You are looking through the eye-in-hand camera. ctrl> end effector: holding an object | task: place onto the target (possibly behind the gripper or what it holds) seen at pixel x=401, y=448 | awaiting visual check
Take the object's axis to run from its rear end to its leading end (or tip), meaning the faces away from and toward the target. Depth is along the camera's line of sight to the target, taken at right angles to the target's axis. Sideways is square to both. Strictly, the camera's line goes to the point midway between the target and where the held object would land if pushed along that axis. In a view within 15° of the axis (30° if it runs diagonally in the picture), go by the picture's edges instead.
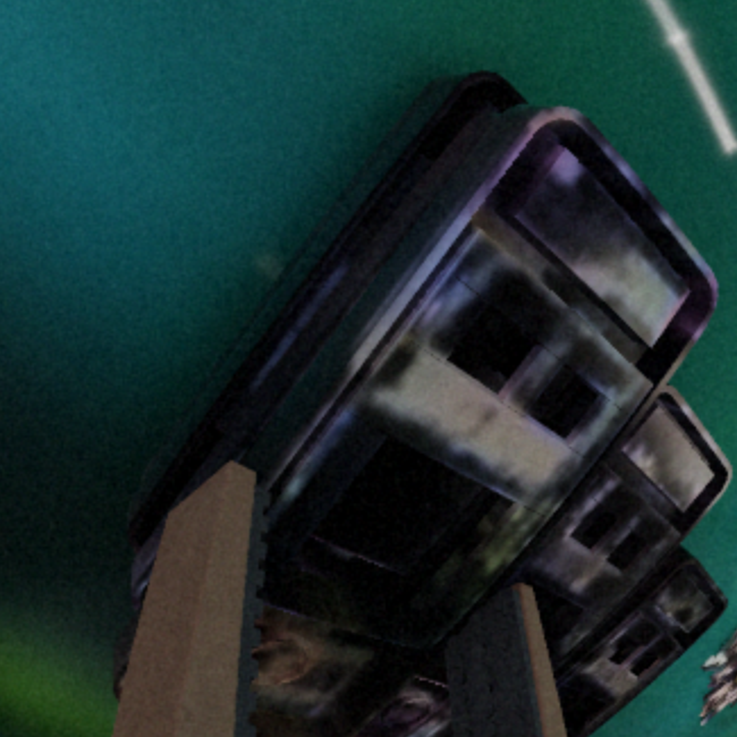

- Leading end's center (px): (398, 480)
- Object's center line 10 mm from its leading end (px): (418, 512)
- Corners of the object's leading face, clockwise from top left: (516, 86), (685, 276), (321, 713), (103, 655)
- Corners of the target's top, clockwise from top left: (514, 95), (667, 273), (321, 678), (117, 610)
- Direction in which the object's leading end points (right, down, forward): [-0.34, -0.33, 0.88]
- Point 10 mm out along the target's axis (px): (419, 475)
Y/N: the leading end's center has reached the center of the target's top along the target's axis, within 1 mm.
No
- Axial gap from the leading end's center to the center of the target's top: 12.3 mm
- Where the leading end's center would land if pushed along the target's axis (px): (377, 446)
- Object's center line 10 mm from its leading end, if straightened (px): (418, 512)
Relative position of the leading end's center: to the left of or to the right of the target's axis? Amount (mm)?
Left, 3.7 mm
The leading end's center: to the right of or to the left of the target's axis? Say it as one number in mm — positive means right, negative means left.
-3.7
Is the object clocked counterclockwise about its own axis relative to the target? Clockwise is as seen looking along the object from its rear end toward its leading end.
Yes
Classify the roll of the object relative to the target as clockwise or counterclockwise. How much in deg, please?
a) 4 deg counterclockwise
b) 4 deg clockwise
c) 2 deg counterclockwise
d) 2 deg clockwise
c
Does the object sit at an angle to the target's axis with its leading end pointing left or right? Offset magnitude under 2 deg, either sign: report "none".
none
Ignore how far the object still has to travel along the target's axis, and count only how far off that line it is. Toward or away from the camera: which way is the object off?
Toward the camera
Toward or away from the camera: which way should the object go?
Away from the camera
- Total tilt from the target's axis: 0 deg
